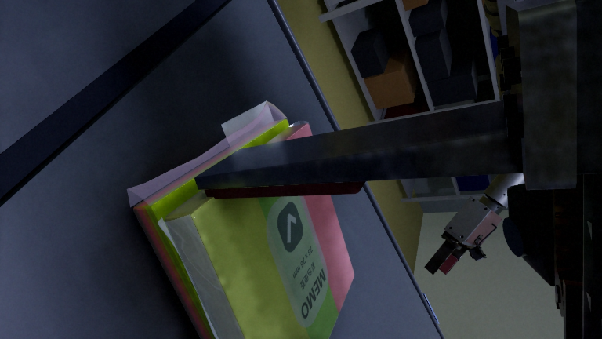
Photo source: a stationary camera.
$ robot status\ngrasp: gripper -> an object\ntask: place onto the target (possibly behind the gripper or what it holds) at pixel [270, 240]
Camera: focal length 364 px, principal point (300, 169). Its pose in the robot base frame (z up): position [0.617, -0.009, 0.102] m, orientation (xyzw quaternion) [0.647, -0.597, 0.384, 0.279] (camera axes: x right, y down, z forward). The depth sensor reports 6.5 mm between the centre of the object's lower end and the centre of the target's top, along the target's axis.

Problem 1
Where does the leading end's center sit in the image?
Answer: (277, 257)
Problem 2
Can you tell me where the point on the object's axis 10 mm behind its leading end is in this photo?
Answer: (301, 256)
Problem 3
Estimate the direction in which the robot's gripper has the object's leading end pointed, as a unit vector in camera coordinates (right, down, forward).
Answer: [-0.88, 0.13, 0.46]
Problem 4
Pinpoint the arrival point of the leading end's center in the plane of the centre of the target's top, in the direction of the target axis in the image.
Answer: (263, 256)
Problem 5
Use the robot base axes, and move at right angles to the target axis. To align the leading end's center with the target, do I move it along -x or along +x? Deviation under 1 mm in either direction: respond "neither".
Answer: +x
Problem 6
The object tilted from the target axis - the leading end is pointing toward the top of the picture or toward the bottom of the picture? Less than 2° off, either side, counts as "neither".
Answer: Down
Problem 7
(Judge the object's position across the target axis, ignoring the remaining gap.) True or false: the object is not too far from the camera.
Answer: True
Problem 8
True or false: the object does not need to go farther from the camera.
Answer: False
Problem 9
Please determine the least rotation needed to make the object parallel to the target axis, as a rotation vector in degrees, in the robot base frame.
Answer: [-5, -3, 0]
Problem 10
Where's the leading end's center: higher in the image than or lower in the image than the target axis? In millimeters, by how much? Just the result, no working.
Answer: Lower, 6 mm
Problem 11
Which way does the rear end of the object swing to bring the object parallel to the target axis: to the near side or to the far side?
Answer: Near side
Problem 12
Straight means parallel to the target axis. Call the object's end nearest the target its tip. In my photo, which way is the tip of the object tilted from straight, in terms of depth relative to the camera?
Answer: Toward the camera
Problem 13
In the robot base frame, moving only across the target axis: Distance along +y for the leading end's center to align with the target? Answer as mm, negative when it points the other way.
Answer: -4
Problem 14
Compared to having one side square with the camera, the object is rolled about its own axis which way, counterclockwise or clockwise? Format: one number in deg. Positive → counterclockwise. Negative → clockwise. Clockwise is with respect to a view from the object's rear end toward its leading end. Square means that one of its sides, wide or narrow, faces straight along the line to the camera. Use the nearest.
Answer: 35
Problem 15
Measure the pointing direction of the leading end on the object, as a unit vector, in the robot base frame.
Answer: [-0.05, 0.09, -0.99]
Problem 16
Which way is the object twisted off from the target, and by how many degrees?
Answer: Clockwise, 2°
